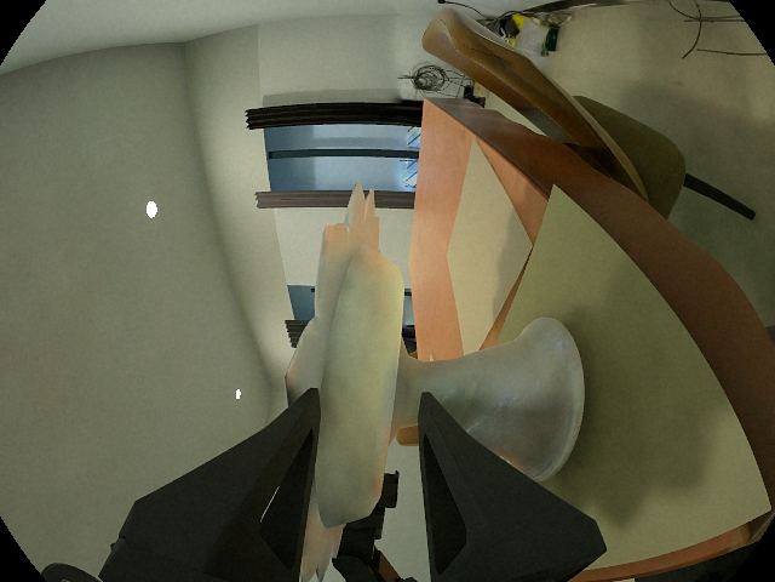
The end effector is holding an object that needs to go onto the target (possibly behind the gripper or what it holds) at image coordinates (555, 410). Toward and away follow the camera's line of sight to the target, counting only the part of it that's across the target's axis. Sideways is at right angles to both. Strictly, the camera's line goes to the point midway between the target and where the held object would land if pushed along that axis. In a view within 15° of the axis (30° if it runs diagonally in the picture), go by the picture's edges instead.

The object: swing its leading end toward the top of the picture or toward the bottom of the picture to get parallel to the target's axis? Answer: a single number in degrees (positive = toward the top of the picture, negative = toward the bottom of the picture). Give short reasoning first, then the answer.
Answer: Leading end at [539, 399]
50 mm back along its center line: [485, 398]
If it were straight, that would be at [486, 404]
The difference has a component of 6.3 px toward the top of the picture
At about 1.2 px/mm, that's 6.3 / 1.2 = 5.2 mm
Its tail end leans asin(5.2 / 50) = 6° that way, so its leading end points toward the bottom of the picture
Answer: 6
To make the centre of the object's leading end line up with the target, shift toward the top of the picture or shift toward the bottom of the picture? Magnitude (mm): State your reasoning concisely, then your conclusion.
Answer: Leading end at [539, 399], target at [555, 410]
Gap along the axis ≈ 12.4 mm
Pushed straight on, it lands at [551, 398]
Its miss has a component of 12.8 px toward the top of the picture
Scale that way ≈ 1.13 px/mm
Offset = 12.8 / 1.13 = 11.3 mm
Answer: 11.3 mm down
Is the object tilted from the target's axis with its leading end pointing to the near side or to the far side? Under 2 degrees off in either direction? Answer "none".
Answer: near side
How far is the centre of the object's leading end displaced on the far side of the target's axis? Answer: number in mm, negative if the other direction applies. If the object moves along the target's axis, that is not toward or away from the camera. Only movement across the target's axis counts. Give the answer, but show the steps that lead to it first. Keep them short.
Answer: Leading end at [539, 399], target at [555, 410]
Gap along the axis ≈ 12.4 mm
Pushed straight on, it lands at [551, 398]
Its miss has a component of 4.2 px to the far side
Scale that way ≈ 0.6 px/mm
Offset = 4.2 / 0.6 = 7.0 mm
Answer: 7.0
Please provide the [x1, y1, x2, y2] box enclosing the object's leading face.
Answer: [509, 318, 585, 480]
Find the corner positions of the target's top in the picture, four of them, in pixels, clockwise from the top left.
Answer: [552, 182], [772, 510], [518, 575], [481, 372]
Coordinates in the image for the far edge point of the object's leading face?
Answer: [509, 404]
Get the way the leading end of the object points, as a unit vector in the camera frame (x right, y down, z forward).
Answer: [0.99, 0.11, -0.05]
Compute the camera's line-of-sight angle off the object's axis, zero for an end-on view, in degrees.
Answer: 63
